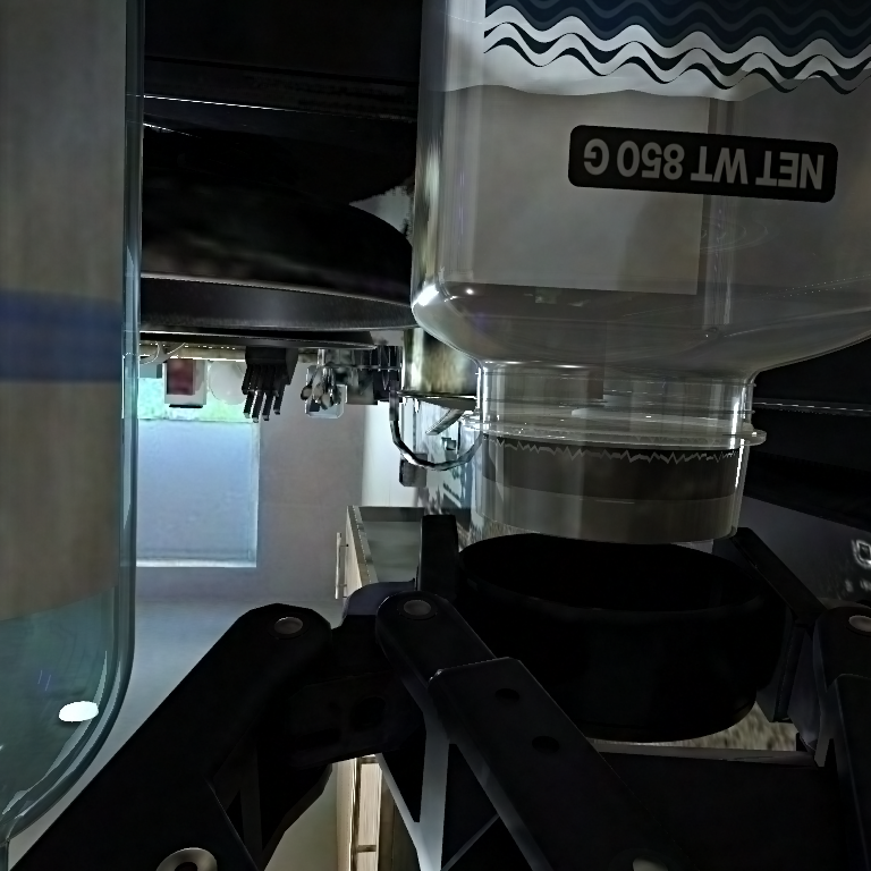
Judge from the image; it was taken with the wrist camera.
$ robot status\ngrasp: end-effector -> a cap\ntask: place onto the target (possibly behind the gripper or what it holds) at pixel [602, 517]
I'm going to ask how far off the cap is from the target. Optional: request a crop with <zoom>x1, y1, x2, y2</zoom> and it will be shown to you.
<zoom>391, 380, 871, 860</zoom>
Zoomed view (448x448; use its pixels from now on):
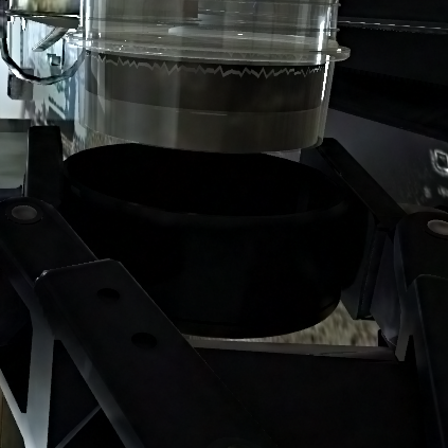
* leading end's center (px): [198, 173]
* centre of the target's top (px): [196, 128]
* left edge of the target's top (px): [79, 118]
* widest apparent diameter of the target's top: 244 px
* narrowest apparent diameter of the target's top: 40 px
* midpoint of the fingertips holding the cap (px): [176, 161]
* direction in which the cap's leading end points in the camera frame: [0.04, -0.99, -0.10]
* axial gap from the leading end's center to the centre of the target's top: 7.6 mm
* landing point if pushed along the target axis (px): [200, 135]
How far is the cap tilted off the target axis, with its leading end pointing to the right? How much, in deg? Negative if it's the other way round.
0
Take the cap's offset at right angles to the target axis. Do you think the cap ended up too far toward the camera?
Yes
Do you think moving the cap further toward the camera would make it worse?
Yes
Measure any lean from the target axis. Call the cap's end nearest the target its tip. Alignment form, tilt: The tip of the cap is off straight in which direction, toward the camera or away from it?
The tip is off straight by 2° toward the camera.
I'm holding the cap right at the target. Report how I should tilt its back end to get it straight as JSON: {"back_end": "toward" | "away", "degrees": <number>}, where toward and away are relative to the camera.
{"back_end": "toward", "degrees": 2}
